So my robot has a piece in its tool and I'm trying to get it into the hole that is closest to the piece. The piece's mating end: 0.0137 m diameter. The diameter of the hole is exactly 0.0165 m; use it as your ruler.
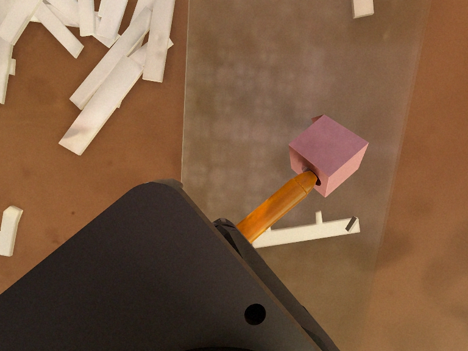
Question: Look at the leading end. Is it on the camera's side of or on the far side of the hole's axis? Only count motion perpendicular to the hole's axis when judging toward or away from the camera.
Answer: camera's side

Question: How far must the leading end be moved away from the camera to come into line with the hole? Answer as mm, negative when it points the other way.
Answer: +8.3

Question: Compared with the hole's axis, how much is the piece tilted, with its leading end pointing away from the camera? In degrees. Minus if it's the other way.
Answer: -5

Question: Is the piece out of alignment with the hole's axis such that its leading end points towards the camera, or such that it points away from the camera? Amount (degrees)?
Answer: towards, 5 degrees
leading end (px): (313, 174)
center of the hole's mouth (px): (310, 175)
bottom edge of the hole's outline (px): (320, 185)
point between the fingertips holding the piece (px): (204, 263)
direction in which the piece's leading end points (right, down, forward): [0.76, -0.64, 0.01]
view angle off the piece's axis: 75 degrees
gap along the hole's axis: 1.4 mm
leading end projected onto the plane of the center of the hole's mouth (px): (315, 173)
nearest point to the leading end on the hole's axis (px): (309, 177)
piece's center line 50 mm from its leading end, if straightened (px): (250, 229)
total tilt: 5 degrees
